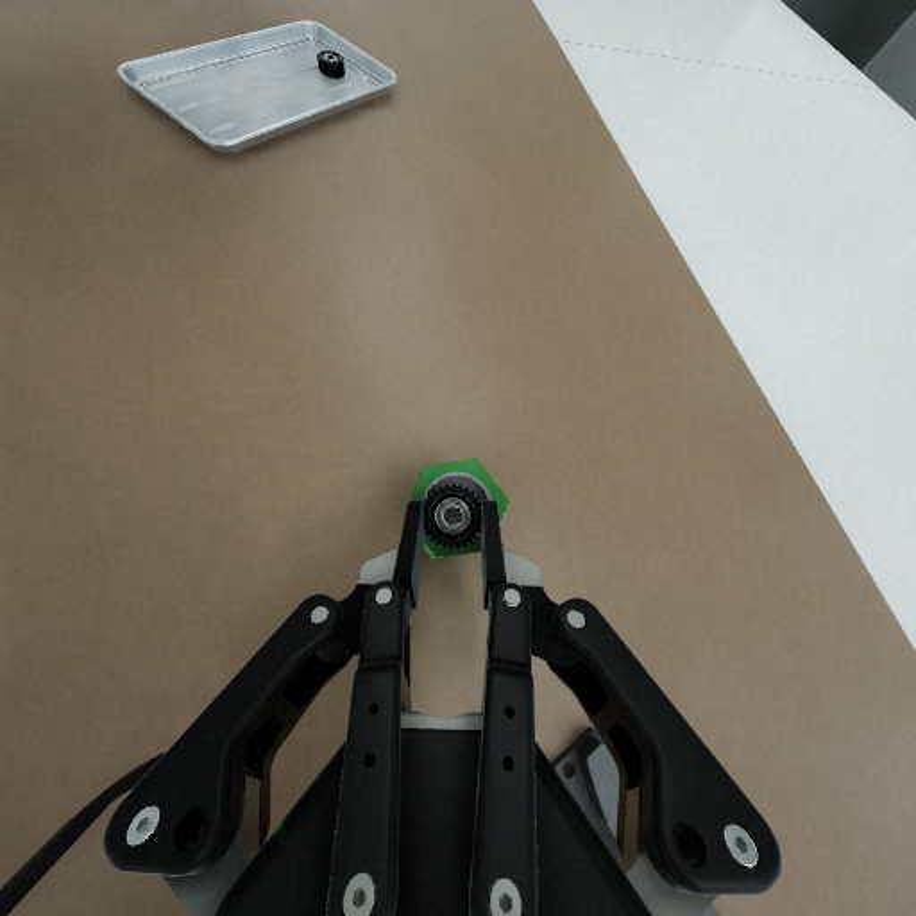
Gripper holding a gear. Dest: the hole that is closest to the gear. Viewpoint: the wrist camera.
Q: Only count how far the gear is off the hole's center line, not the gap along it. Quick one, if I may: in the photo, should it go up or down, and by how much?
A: Up, 2.4 mm
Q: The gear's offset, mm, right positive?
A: -1.4 mm
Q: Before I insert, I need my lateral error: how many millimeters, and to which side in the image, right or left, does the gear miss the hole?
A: 1.4 mm, left
